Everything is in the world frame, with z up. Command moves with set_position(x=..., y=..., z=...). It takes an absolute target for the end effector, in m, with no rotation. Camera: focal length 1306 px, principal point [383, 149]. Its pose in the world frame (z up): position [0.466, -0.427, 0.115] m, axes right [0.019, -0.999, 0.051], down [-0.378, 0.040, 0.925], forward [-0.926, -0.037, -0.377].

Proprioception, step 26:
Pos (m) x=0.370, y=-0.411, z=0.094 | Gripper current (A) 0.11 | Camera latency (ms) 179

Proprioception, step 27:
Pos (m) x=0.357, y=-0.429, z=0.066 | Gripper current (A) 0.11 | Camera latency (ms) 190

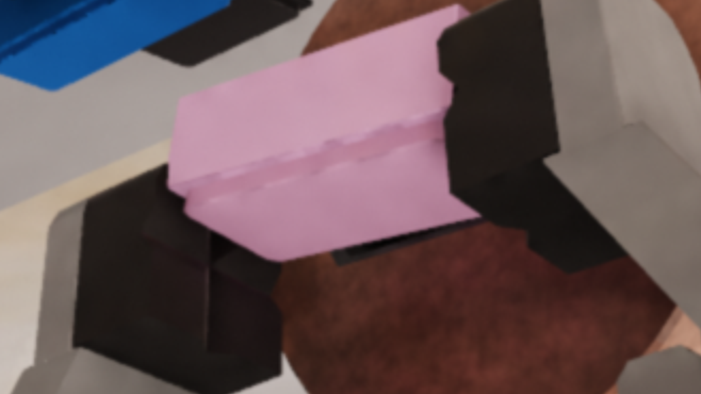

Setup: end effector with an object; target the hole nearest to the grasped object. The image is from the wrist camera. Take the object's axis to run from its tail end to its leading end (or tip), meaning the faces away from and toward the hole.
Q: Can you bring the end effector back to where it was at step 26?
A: set_position(x=0.370, y=-0.411, z=0.094)
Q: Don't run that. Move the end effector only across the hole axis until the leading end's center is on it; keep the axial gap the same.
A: set_position(x=0.357, y=-0.429, z=0.061)
